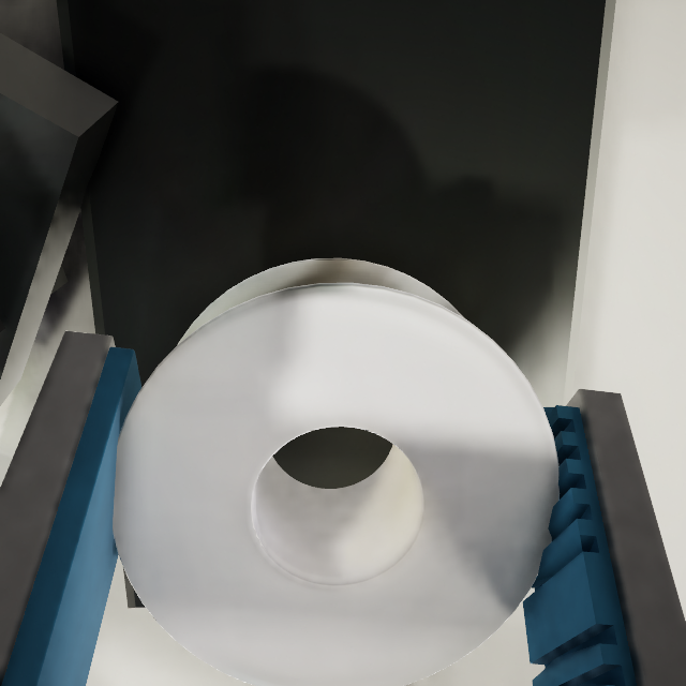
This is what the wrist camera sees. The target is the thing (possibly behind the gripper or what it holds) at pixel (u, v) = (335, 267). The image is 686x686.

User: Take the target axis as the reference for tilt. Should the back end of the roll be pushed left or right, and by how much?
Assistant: Left, 2°

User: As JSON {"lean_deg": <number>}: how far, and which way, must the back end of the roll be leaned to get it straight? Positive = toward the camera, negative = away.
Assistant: {"lean_deg": -8}

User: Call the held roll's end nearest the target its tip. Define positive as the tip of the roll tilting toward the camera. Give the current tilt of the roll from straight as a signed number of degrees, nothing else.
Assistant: -8

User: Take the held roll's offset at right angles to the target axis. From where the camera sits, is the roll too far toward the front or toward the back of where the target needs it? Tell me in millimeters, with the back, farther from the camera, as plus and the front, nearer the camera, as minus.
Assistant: +20.6 mm

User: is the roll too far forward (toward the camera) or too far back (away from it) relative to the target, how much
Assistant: too far back, 20.6 mm

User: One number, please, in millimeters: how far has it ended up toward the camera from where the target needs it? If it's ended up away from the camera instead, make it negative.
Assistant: -20.6 mm

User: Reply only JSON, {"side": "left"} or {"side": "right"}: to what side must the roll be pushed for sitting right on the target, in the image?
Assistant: {"side": "right"}

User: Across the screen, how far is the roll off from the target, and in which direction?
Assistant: 1.3 mm to the left

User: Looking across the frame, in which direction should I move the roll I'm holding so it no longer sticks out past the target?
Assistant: To the right.
